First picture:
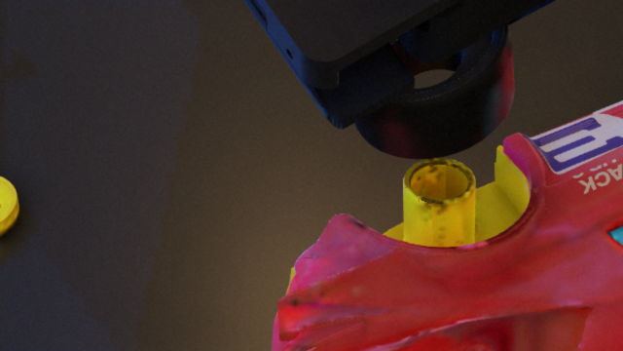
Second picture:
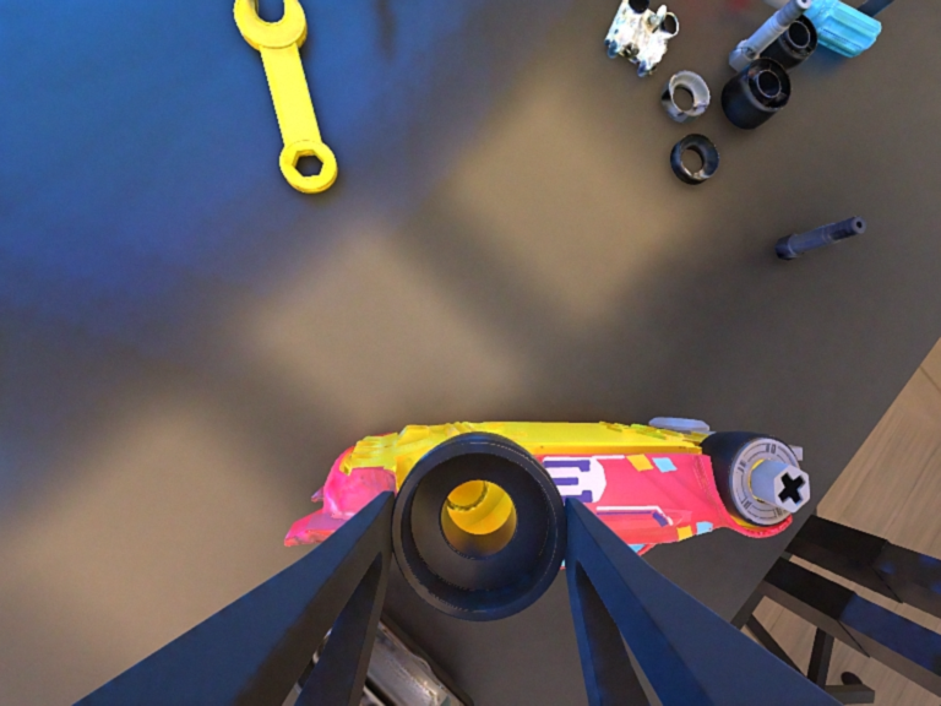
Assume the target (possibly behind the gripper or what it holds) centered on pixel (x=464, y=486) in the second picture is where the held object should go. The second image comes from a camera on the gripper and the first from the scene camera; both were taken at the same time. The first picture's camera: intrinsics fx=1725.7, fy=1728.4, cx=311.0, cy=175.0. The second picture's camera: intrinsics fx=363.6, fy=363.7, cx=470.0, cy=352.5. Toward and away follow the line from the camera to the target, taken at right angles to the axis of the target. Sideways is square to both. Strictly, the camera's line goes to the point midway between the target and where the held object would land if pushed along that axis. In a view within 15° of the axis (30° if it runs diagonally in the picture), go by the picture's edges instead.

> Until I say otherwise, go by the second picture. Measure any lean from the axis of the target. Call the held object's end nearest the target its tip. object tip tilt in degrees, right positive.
11

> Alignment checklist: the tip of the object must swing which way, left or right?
left

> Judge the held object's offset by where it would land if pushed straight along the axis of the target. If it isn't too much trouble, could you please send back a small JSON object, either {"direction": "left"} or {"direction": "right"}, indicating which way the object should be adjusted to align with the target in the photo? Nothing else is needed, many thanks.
{"direction": "left"}

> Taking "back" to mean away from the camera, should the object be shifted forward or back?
back

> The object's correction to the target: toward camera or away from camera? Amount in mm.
Away from camera, 2.7 mm.

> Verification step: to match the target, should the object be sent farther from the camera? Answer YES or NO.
YES
